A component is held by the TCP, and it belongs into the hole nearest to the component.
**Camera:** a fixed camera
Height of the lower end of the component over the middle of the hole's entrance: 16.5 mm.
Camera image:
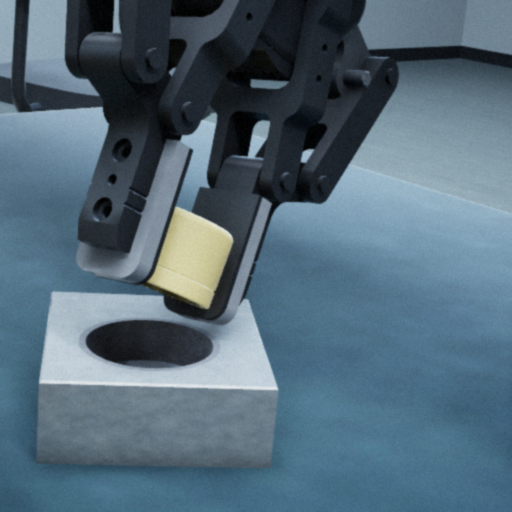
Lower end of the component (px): (153, 287)
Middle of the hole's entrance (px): (149, 342)
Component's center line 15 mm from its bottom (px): (174, 236)
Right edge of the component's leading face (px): (208, 309)
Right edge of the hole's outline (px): (213, 346)
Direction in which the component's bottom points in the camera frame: [-0.37, 0.92, -0.10]
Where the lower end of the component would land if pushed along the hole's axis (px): (149, 343)
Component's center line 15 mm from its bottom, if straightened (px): (156, 234)
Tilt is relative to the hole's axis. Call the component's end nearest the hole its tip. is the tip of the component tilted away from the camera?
no
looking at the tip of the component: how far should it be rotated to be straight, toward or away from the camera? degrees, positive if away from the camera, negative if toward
+22°
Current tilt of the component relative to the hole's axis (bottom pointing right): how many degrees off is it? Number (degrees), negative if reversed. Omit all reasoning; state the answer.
-19
